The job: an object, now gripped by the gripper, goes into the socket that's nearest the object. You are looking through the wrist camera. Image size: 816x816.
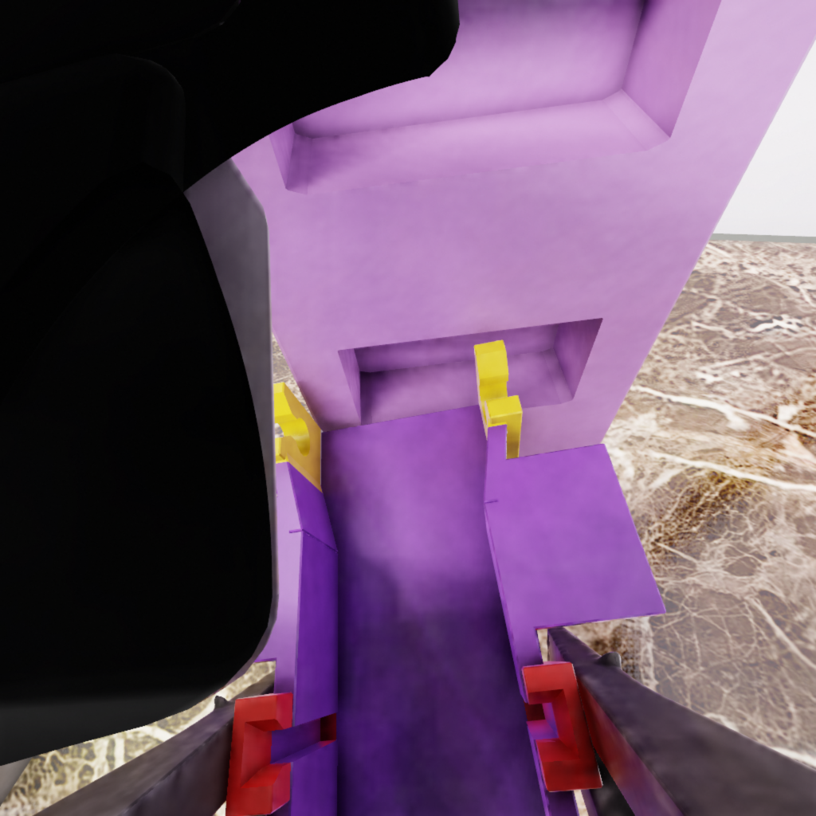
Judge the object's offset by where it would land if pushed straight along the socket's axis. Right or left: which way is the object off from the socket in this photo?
It's off to the left.
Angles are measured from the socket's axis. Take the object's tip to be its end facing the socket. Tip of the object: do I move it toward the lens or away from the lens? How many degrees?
Away from the lens, 5°
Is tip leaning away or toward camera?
toward
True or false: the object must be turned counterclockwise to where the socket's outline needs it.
False
